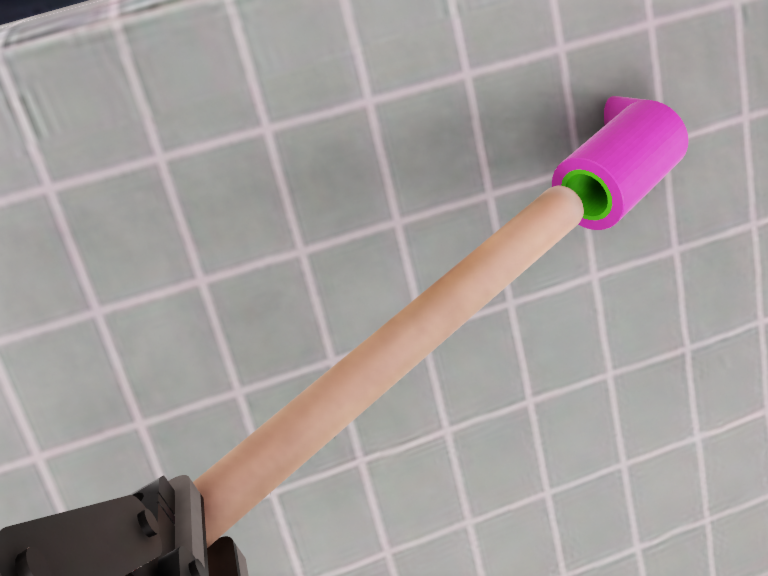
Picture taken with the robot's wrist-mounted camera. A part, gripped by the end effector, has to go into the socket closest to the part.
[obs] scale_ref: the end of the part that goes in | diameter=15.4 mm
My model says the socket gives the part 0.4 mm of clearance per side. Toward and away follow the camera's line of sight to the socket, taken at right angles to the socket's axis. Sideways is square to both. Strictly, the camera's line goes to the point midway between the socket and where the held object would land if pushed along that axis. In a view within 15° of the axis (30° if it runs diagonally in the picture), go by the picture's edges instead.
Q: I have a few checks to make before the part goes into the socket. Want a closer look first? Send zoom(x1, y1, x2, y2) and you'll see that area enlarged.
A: zoom(460, 110, 670, 320)
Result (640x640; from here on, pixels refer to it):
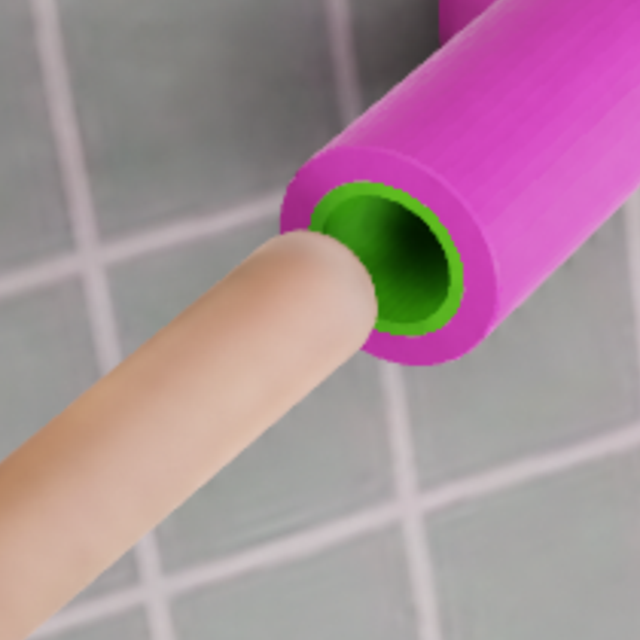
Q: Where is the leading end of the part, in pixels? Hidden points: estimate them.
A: [334, 276]
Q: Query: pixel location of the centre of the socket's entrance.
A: [384, 260]
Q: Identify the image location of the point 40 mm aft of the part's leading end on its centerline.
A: [95, 480]
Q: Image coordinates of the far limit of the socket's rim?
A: [345, 295]
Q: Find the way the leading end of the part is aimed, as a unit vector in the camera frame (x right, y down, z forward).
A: [0.71, -0.57, 0.42]
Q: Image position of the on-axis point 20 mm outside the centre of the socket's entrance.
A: [284, 351]
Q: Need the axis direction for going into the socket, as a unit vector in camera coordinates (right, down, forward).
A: [0.66, -0.55, 0.51]
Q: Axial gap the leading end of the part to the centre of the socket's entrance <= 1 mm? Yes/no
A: No
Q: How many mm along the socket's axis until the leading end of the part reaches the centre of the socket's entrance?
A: 7.1 mm
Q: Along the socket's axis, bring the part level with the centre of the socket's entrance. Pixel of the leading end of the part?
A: [369, 245]
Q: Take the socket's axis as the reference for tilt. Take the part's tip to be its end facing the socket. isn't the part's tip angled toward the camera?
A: yes
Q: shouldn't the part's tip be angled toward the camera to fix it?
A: no
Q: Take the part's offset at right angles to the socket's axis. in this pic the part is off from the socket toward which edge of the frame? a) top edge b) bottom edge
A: a
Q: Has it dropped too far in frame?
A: No
